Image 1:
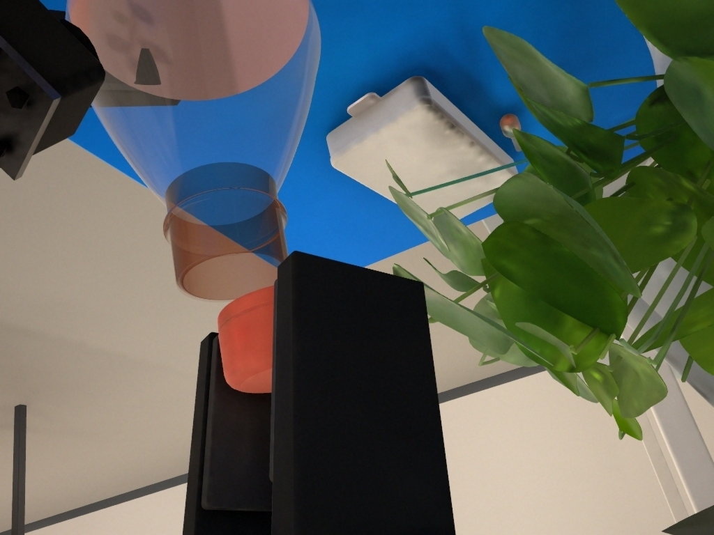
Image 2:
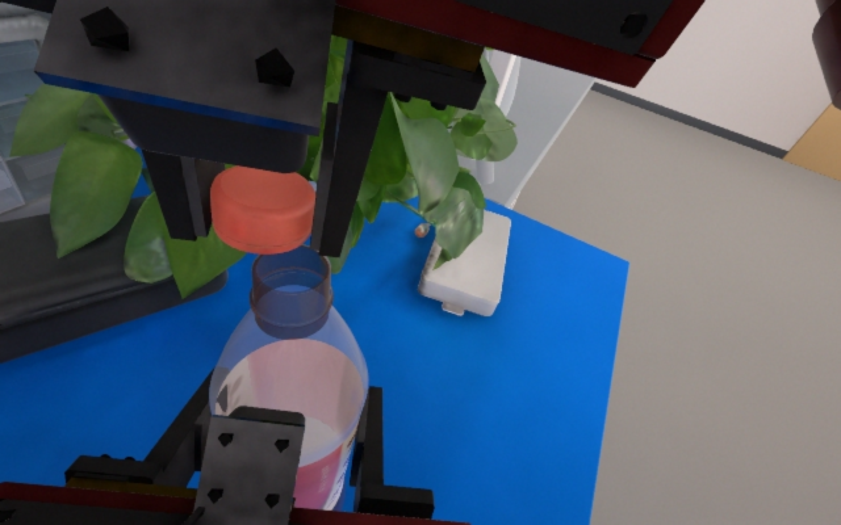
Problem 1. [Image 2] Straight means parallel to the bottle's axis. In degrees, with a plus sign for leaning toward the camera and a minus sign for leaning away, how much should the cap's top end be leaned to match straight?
+2°
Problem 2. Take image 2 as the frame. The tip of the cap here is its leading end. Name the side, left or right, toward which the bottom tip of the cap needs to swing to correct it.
right
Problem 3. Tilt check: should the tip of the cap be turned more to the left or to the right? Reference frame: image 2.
right
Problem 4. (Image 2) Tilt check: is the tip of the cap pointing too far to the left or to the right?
left
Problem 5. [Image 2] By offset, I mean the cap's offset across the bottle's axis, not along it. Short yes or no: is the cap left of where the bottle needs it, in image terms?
Yes
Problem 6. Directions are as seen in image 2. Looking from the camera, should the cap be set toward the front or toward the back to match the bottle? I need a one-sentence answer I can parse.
It should be set toward the front.
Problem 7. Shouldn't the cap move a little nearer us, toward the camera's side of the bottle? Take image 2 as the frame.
Yes
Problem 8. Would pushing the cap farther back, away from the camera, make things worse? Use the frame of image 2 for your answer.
Yes
